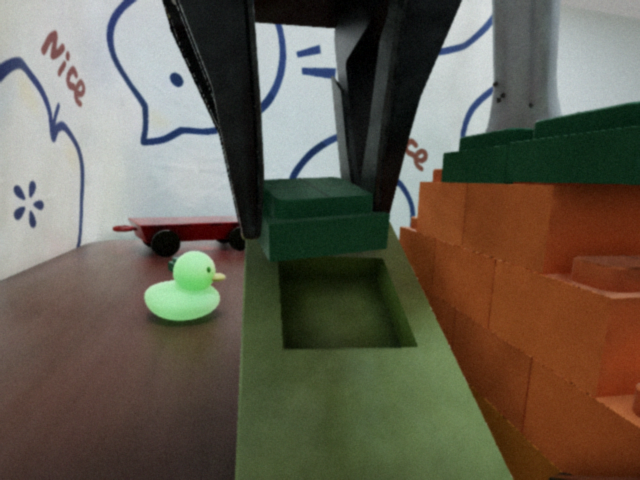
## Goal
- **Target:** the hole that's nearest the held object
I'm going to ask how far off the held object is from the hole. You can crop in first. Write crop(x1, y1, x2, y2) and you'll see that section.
crop(140, 90, 530, 480)
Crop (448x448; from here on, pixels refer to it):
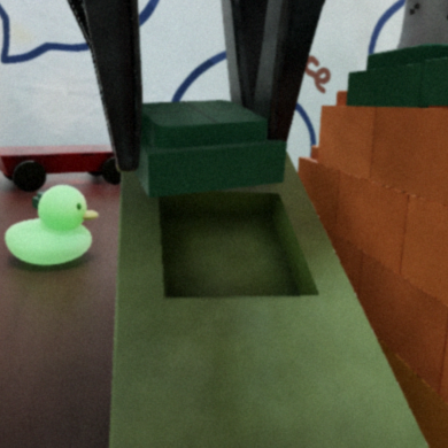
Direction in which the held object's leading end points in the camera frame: [-0.03, 0.94, 0.34]
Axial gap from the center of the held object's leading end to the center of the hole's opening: 11.7 mm
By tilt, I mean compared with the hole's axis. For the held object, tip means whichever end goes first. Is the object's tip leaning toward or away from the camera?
It's leaning toward the camera.
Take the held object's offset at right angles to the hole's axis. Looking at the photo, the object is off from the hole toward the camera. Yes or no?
No
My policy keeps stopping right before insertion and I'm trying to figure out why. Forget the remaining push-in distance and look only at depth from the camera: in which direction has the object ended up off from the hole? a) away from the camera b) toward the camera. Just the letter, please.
a
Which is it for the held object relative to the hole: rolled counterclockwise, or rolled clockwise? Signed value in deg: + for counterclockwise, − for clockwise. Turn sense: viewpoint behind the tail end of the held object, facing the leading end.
11
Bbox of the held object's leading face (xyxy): [123, 144, 284, 198]
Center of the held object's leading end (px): (197, 166)
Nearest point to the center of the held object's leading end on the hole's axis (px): (240, 201)
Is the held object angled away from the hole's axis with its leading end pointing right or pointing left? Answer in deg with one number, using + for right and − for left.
10
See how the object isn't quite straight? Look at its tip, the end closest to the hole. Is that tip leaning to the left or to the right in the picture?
Right
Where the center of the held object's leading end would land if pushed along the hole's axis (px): (190, 201)
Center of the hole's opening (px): (231, 237)
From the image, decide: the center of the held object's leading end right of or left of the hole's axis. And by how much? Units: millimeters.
Left, 12.0 mm
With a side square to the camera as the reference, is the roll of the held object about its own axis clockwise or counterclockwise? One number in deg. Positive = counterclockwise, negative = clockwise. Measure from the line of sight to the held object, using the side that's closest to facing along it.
19
